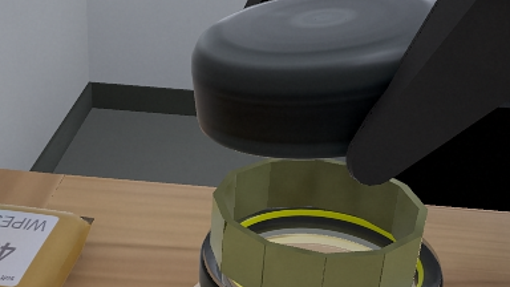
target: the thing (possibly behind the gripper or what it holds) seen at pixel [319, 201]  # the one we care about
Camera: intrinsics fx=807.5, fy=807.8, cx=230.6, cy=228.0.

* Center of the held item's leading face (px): (329, 103)
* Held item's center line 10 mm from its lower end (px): (324, 40)
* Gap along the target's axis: 17.0 mm
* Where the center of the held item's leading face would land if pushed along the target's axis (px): (317, 201)
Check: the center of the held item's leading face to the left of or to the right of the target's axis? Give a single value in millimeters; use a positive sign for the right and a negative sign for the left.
-0.4
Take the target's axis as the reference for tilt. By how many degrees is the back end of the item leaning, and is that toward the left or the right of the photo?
11°, toward the left.
